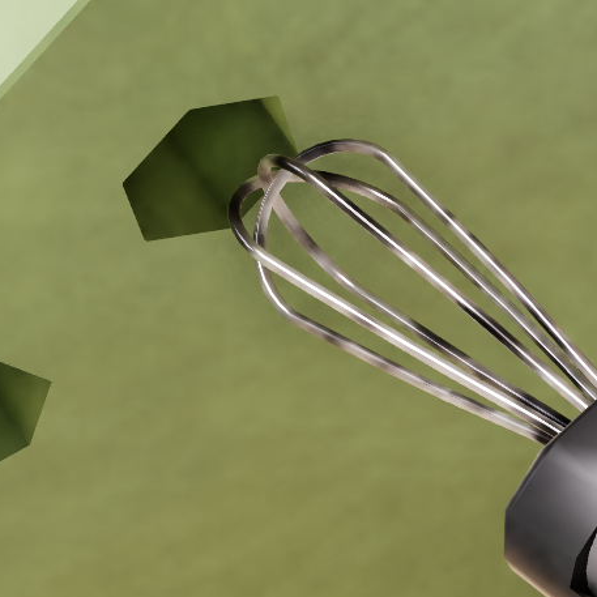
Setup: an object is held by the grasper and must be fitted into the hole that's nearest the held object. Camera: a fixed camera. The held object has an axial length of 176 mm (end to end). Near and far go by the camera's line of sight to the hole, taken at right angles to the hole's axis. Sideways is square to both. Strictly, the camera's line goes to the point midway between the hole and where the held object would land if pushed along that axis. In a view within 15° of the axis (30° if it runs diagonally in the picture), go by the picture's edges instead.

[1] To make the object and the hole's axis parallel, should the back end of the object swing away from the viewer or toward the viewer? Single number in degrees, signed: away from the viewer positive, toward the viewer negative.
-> 0.9

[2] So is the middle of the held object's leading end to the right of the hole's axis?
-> Yes

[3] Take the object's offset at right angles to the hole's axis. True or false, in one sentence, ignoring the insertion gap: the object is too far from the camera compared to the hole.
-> False, it is not too far from the camera.

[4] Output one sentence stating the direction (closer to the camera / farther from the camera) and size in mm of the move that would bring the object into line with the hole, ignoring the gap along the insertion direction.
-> Move it 1 mm farther from the camera.

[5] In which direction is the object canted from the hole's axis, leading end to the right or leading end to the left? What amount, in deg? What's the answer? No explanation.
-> Left, 14.8°

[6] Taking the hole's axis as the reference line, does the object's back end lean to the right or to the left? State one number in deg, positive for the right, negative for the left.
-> 14.8

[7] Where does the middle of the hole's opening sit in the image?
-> (211, 169)

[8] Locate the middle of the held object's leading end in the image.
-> (257, 177)

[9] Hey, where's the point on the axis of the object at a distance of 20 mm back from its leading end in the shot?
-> (397, 281)

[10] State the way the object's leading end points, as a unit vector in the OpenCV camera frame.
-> [-0.62, -0.50, 0.60]

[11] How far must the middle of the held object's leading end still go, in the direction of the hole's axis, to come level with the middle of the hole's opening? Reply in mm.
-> 5 mm

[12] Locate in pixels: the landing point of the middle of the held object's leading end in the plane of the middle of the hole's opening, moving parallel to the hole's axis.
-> (234, 143)
